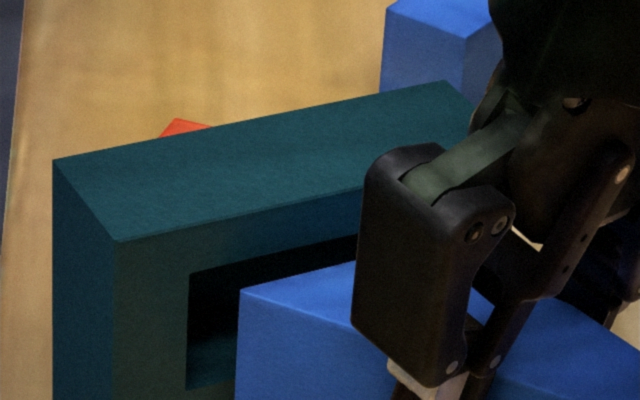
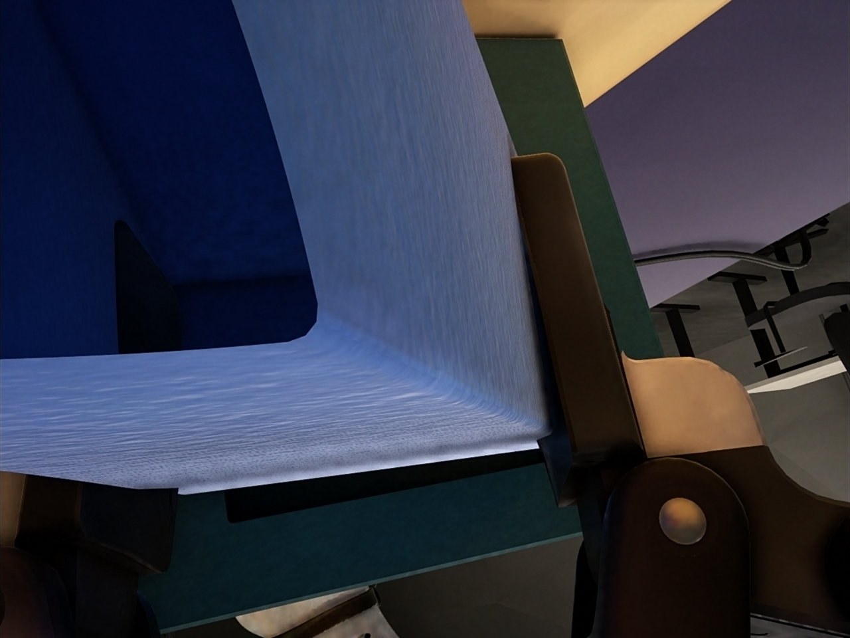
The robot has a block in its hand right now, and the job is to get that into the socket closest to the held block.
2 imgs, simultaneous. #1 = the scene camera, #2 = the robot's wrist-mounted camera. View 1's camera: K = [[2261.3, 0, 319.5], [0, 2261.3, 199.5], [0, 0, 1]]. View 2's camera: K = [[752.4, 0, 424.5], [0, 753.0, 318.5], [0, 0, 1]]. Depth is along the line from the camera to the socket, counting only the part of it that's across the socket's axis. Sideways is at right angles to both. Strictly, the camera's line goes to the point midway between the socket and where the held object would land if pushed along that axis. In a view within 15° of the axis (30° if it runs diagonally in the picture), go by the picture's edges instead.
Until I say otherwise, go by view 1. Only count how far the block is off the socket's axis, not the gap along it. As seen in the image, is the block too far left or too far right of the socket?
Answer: Too far right

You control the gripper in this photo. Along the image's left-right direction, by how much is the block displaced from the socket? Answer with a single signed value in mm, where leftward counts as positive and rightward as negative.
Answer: -5 mm

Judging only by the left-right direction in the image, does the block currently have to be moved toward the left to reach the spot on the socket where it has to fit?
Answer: Yes

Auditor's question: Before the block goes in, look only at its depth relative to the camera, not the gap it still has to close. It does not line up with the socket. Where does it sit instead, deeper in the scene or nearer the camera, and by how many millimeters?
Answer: Deeper in the scene, 6 mm

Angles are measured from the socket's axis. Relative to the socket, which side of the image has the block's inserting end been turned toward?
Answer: Left

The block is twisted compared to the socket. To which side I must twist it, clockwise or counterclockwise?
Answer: Counterclockwise
